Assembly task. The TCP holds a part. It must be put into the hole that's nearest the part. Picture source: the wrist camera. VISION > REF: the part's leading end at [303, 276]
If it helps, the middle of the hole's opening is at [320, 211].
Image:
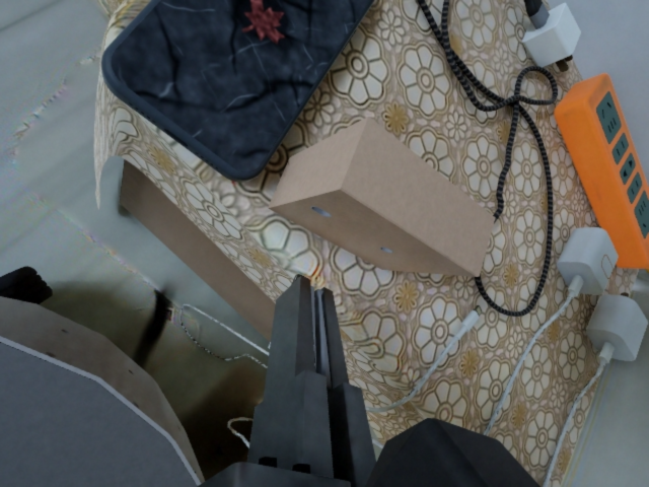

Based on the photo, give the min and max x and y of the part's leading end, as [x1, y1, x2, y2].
[296, 272, 311, 279]
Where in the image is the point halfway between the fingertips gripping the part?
[304, 297]
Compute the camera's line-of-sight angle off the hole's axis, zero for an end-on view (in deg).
72
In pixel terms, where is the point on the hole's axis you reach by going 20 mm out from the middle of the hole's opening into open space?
[303, 254]
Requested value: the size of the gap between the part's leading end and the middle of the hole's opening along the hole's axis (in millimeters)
28.3
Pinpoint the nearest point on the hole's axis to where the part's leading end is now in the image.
[296, 273]
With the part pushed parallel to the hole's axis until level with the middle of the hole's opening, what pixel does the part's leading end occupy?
[328, 213]
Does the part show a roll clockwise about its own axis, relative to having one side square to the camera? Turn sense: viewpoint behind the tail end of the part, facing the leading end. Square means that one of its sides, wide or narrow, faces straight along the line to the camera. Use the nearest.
Yes
